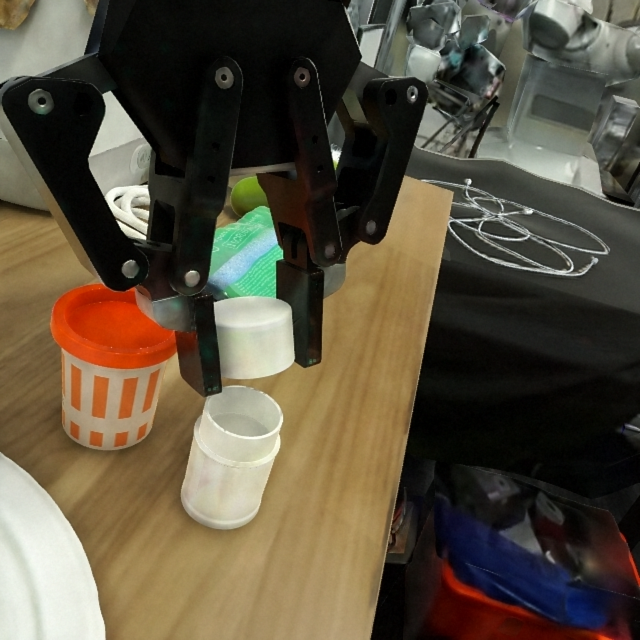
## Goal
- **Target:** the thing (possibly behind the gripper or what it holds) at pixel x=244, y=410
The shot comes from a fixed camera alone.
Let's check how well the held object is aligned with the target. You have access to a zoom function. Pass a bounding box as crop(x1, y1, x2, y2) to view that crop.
crop(120, 260, 340, 480)
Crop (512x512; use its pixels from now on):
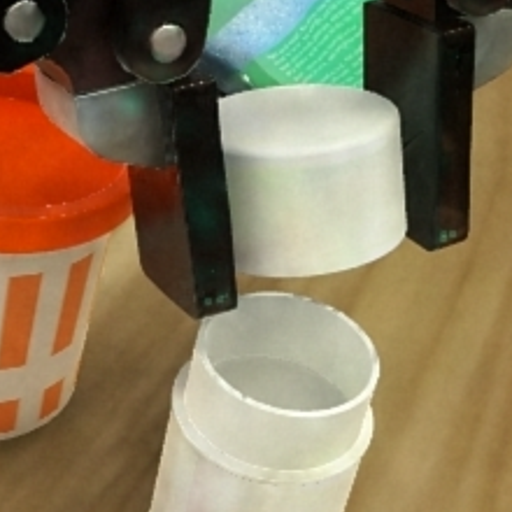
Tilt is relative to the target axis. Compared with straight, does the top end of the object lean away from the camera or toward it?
away
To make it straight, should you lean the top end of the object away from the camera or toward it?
toward
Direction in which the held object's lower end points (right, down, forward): [0.03, 0.94, 0.33]
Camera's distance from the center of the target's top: 23.0 cm
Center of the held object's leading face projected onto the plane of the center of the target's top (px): (278, 327)
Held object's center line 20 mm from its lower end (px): (292, 112)
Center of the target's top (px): (289, 349)
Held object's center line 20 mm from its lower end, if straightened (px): (329, 126)
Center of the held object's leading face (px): (302, 233)
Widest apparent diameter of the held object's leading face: 210 px
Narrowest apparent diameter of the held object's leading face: 81 px
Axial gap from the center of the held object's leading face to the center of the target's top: 19 mm
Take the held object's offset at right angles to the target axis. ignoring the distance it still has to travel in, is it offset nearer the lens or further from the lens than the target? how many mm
further from the lens, 5 mm
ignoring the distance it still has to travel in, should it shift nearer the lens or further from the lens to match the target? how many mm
nearer the lens, 5 mm
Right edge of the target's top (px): (380, 371)
